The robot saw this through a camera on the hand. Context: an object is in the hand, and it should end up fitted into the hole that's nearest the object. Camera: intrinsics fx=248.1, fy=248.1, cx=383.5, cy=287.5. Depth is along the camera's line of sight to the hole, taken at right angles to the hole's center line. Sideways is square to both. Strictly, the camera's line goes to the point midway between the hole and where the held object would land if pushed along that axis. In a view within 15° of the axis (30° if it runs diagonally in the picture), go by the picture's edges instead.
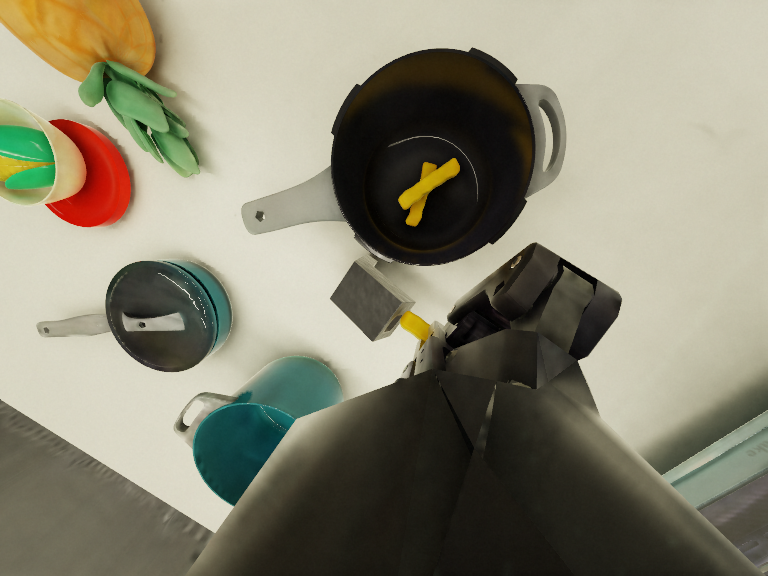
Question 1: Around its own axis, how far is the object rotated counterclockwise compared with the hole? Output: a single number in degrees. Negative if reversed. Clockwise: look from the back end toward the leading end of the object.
-25
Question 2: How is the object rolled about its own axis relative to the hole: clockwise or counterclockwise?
Clockwise
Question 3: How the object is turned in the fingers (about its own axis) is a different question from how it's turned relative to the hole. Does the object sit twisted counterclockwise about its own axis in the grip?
No
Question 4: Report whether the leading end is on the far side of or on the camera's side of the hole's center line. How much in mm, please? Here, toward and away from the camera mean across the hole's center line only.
Can't tell exactly from this view: somewhere between 7.0 mm to the camera's side and 5.0 mm to the far side. I'd look again from closer, or from another side.
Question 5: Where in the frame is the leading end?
(402, 315)
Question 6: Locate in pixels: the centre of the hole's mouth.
(393, 323)
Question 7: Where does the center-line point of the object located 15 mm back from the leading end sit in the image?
(419, 329)
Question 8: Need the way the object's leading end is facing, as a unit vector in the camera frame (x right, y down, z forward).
[-0.76, -0.59, 0.27]
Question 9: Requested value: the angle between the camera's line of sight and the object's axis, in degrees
82
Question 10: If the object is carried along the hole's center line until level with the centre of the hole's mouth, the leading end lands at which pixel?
(399, 313)
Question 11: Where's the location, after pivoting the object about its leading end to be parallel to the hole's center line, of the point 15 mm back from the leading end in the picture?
(418, 329)
